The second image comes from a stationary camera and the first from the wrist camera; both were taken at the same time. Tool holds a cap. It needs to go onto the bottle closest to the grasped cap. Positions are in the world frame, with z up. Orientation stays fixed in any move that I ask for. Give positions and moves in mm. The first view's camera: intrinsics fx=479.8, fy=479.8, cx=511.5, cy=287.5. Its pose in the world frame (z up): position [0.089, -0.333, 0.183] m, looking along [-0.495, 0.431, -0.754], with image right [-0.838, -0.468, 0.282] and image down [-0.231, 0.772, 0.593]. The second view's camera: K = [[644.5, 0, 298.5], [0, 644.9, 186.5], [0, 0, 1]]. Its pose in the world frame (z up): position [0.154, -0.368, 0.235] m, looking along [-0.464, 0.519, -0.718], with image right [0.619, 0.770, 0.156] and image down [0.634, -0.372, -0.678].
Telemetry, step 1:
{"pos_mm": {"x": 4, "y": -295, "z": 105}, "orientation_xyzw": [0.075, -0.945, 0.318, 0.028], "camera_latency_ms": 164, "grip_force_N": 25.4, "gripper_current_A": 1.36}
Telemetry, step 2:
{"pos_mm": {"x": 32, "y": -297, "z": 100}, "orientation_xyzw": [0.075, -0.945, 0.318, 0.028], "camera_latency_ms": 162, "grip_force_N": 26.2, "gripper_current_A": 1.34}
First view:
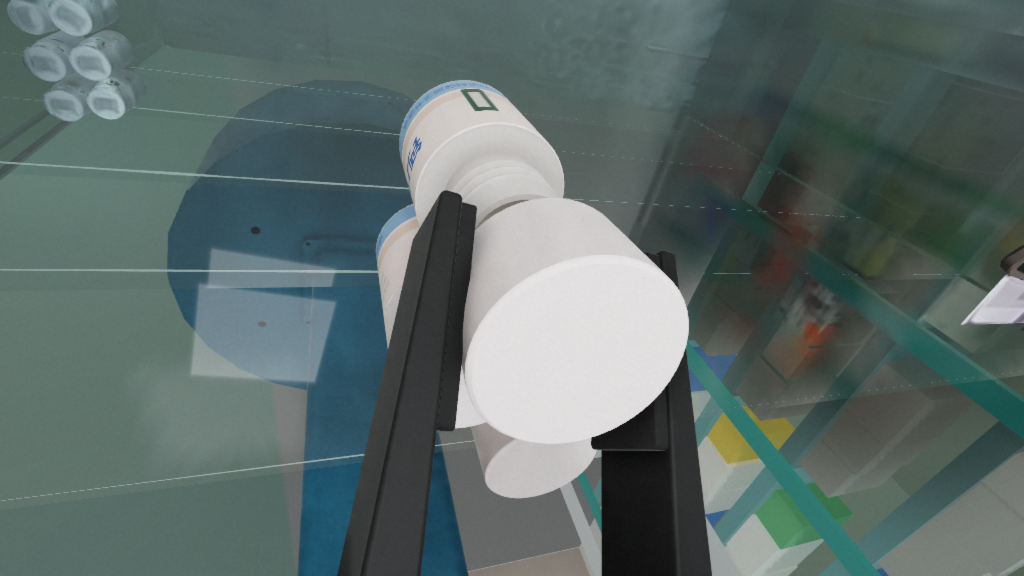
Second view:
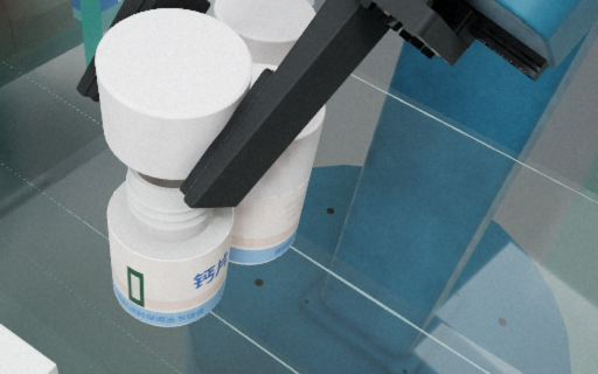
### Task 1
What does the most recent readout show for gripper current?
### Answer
1.34 A

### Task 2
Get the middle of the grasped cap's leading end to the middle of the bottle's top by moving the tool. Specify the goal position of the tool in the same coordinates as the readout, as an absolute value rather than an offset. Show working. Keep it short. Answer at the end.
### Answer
Now at {"x": 32, "y": -297, "z": 100}
Move by {"x": 4, "y": -3, "z": -10}
x: 32 + 4 = 36
y: -297 - 3 = -300
z: 100 - 10 = 90
Final answer: {"x": 36, "y": -300, "z": 90}

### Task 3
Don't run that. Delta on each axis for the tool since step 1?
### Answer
{"x": 28, "y": -2, "z": -5}

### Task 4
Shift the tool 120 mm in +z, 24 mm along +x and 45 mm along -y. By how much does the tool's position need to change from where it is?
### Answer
{"x": 24, "y": -45, "z": 120}
